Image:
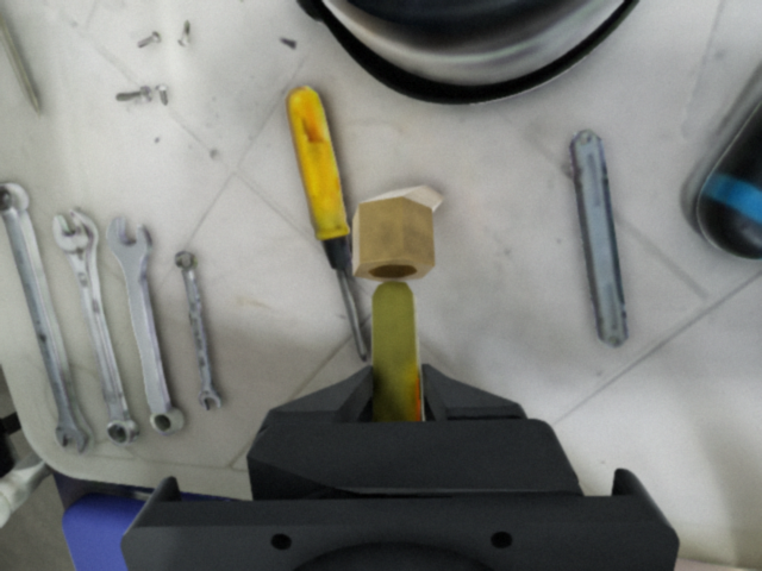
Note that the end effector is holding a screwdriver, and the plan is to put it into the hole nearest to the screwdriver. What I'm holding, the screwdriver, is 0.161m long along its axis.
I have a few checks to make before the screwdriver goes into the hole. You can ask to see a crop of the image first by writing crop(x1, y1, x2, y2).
crop(260, 230, 520, 490)
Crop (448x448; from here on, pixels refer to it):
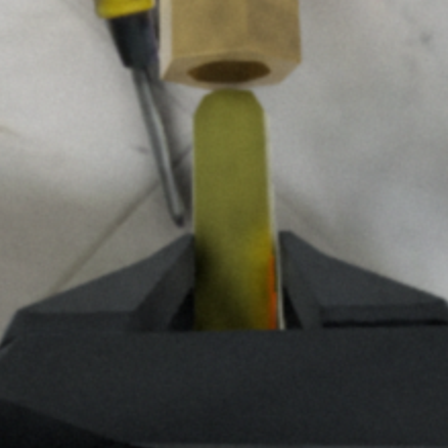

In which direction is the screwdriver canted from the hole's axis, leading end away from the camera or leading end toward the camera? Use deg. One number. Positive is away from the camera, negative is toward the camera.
+5

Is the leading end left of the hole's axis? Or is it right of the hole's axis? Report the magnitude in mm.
0.0 mm

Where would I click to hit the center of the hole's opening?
(228, 72)

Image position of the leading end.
(229, 94)

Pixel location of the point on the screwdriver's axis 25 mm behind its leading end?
(232, 190)

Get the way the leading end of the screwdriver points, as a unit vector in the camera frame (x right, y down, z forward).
[-0.02, -0.94, 0.33]

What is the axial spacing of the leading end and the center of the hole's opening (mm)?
5.1

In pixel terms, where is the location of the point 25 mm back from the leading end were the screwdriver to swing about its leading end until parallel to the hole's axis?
(232, 191)

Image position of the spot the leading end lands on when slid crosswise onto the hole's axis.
(229, 91)

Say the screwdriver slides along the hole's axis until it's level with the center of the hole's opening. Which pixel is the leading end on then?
(228, 75)
